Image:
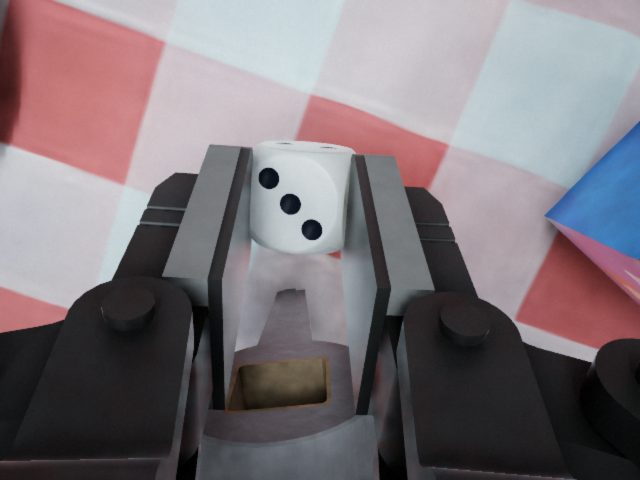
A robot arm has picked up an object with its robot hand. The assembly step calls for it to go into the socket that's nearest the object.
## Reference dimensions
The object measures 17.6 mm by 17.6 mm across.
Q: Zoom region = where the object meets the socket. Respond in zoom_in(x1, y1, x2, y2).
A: zoom_in(140, 70, 530, 460)
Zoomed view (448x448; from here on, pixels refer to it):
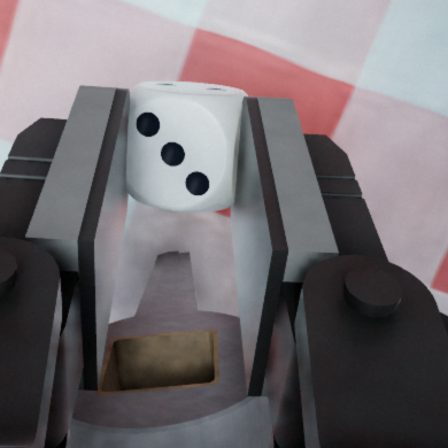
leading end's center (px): (183, 197)
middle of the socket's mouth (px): (160, 359)
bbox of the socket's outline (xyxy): [99, 330, 215, 392]
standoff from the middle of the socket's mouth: 0.0281 m
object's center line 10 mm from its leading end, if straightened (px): (177, 135)
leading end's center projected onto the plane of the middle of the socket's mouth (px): (201, 357)

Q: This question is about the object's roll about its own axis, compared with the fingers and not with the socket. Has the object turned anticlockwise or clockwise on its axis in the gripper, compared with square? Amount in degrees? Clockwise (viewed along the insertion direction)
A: 15° clockwise

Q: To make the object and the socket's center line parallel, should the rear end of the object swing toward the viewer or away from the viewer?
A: away

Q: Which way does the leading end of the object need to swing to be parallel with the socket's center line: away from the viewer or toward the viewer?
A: toward

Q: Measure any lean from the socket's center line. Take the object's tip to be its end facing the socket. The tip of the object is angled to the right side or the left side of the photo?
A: It is angled to the left side.

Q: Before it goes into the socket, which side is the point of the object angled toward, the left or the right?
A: It's angled toward the left.

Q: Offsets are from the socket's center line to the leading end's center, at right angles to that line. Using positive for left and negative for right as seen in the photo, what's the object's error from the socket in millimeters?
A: -6.9 mm

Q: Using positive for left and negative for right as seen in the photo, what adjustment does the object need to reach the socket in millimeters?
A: +6.9 mm

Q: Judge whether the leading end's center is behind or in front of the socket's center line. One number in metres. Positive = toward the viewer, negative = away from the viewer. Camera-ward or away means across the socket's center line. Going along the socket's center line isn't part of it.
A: 0.0011

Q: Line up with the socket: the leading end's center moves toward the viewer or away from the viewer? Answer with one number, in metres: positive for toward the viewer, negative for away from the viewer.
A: -0.0011

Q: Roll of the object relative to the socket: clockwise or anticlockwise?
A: clockwise
